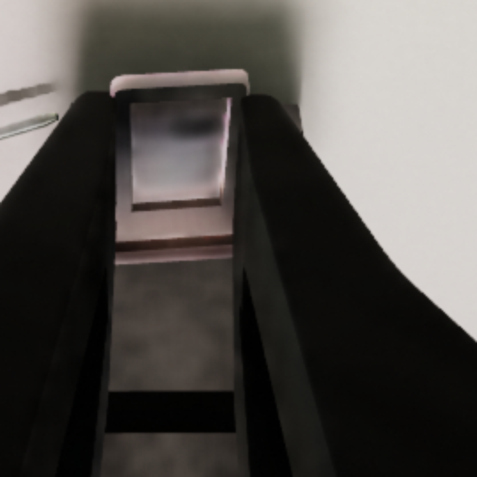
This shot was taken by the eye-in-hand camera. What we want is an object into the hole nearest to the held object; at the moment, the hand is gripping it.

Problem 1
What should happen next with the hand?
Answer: Tilt the object's back end 3° right, pivoting on its leading end. Turn it 2° clockwise, as seen from its back end. Shift the object 2 mm right and 3 mm closer to the camera. Then push it straight in.
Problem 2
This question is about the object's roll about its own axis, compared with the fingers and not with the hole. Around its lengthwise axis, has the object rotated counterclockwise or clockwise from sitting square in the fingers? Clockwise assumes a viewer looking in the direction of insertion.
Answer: counterclockwise
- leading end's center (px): (174, 252)
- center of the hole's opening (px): (192, 411)
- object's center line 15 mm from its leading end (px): (168, 131)
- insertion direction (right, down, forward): [-0.04, 0.85, 0.53]
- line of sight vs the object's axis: 42°
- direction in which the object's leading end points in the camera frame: [0.02, 0.83, 0.55]
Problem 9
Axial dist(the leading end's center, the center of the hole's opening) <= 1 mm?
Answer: no
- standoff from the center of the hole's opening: 19 mm
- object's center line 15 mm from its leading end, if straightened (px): (178, 128)
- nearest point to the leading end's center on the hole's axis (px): (199, 275)
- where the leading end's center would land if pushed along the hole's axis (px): (169, 387)
